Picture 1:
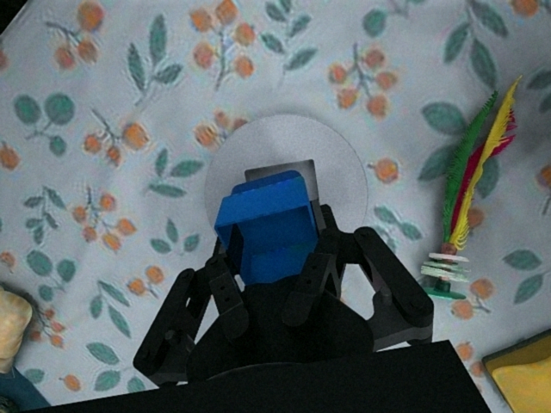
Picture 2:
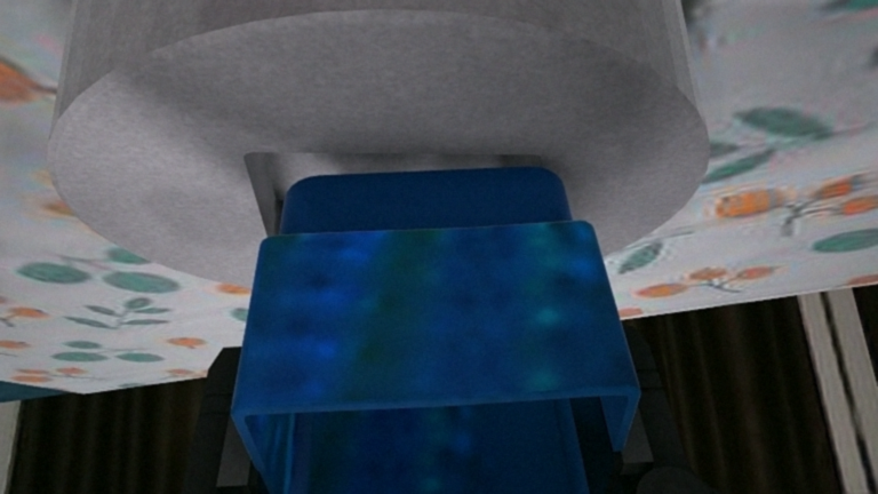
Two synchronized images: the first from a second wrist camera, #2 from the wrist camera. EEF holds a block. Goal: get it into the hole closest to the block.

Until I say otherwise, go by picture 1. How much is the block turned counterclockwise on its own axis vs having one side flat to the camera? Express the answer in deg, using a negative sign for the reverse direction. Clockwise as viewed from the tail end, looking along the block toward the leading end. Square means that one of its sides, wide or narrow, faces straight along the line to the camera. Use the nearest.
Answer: 16
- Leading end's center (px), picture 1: [274, 207]
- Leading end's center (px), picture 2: [427, 266]
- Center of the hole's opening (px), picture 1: [283, 199]
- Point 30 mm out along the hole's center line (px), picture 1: [281, 205]
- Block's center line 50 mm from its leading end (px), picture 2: [438, 473]

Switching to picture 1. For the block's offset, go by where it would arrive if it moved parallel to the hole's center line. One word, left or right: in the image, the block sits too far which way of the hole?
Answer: left

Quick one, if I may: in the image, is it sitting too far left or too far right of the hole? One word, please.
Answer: left
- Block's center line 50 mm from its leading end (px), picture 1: [274, 247]

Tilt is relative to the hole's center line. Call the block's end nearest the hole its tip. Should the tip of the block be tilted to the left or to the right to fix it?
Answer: The tip should be tilted to the right.

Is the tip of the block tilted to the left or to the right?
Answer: The tip is tilted to the left.
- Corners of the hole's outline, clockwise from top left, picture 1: [244, 170], [313, 158], [323, 227], [256, 237]
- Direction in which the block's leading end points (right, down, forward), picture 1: [-0.02, -0.53, 0.85]
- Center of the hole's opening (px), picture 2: [390, 214]
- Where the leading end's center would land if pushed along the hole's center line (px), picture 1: [275, 204]
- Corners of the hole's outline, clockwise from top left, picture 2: [240, 151], [547, 155], [491, 256], [274, 258]

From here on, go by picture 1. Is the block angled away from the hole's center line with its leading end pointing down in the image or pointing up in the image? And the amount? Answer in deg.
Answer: Up, 22°

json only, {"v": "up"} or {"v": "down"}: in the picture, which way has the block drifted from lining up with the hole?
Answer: {"v": "down"}
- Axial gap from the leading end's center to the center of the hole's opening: 0.015 m
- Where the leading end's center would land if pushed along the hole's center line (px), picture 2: [425, 208]

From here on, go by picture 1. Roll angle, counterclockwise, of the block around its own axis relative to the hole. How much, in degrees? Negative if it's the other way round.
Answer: 6

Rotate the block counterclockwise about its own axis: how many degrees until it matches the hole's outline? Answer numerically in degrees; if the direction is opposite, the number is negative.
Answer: -6
